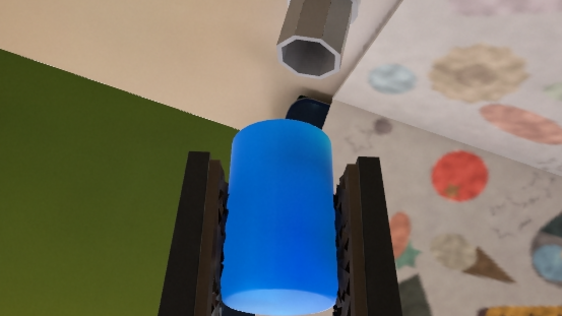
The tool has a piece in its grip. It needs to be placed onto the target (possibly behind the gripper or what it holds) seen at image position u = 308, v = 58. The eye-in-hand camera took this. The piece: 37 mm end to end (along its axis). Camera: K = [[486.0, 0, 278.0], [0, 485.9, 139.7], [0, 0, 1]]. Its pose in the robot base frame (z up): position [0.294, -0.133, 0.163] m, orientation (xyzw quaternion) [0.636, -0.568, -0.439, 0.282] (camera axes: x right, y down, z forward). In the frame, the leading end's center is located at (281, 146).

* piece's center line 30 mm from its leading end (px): (279, 268)
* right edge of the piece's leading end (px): (330, 150)
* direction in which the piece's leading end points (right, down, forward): [0.02, -0.85, 0.53]
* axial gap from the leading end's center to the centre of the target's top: 29.9 mm
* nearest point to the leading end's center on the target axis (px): (283, 152)
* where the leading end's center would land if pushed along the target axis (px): (307, 51)
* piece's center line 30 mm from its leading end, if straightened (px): (249, 267)

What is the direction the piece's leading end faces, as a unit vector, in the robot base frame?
[-0.07, 0.22, -0.97]

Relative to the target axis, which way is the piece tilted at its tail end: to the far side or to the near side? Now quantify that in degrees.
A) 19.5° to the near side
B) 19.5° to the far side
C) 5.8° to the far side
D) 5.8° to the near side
D

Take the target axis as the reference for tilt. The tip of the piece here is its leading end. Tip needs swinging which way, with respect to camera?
Toward the camera.

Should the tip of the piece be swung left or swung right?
It should be swung right.

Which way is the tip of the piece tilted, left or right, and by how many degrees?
Left, 12.0 degrees

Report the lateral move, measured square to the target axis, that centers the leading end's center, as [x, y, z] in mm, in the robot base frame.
[-3.2, -0.2, 0.0]

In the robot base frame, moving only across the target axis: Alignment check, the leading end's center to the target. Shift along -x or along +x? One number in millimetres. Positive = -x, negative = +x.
3.2
